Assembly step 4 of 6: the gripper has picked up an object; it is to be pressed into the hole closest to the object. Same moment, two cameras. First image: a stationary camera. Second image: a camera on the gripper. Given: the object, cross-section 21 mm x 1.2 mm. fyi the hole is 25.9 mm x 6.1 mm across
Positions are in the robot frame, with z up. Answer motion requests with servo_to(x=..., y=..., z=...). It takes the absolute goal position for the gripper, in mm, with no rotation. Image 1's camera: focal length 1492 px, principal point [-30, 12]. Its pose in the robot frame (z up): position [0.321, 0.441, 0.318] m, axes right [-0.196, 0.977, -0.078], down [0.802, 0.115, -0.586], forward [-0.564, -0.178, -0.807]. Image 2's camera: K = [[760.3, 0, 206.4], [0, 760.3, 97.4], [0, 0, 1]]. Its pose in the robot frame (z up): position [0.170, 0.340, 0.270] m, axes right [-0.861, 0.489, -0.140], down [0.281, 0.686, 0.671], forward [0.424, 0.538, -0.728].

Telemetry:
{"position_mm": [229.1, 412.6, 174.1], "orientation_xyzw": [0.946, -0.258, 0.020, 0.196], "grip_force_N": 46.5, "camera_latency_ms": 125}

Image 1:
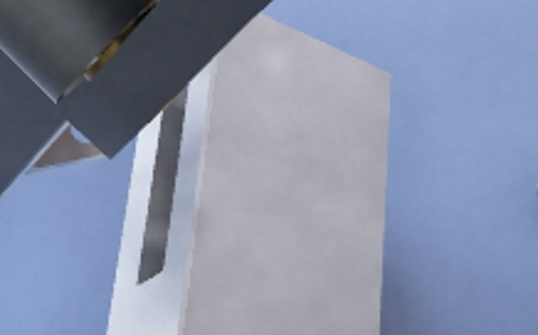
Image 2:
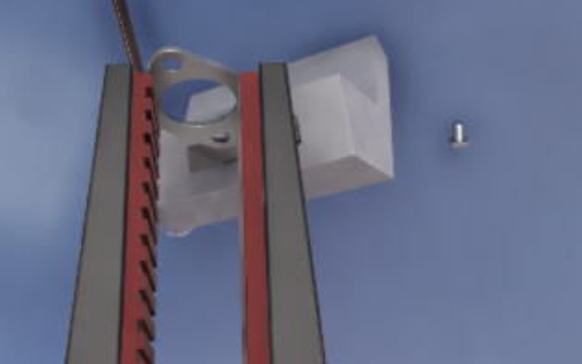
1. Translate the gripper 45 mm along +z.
servo_to(x=229.1, y=412.6, z=219.1)

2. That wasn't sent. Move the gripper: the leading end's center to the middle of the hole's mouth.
servo_to(x=229.9, y=418.6, z=168.3)
